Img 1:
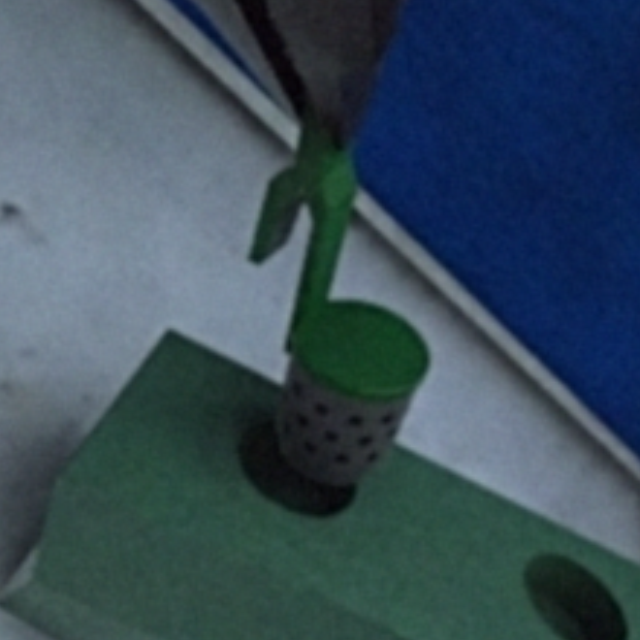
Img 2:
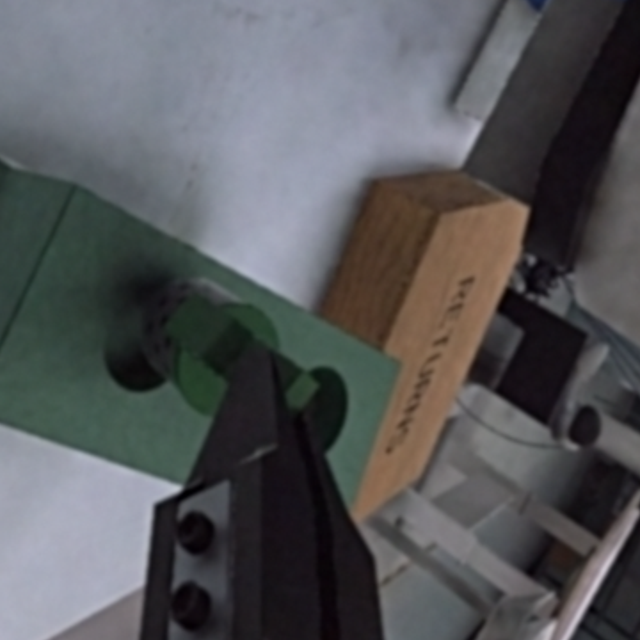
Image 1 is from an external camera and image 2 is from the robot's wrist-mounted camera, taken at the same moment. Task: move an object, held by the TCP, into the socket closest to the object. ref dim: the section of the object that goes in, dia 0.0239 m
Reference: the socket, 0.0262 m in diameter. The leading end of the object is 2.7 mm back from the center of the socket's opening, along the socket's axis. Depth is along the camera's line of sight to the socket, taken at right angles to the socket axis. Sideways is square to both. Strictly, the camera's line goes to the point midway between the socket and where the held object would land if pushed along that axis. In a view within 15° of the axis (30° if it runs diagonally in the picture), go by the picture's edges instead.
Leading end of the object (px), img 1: [328, 447]
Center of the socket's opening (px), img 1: [298, 466]
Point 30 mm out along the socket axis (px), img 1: [366, 349]
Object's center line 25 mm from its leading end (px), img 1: [359, 353]
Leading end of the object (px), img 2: [178, 320]
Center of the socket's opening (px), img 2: [149, 337]
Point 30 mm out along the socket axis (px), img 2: [230, 374]
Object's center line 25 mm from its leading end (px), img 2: [225, 356]
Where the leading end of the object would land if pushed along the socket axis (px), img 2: [172, 317]
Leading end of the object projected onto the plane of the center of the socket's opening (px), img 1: [322, 456]

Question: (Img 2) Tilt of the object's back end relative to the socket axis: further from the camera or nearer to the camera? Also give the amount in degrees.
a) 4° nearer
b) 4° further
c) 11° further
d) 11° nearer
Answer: d

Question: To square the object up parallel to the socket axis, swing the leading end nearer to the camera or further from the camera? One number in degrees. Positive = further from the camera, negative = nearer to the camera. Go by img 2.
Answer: -11

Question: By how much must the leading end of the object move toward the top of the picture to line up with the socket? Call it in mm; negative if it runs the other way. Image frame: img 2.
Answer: -6.4

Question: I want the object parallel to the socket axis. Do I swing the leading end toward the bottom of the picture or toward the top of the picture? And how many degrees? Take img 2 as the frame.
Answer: 8° down

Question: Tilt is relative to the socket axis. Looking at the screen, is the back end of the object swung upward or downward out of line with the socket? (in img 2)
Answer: downward

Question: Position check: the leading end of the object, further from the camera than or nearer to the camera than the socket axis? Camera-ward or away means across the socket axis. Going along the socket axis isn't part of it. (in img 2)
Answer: Further
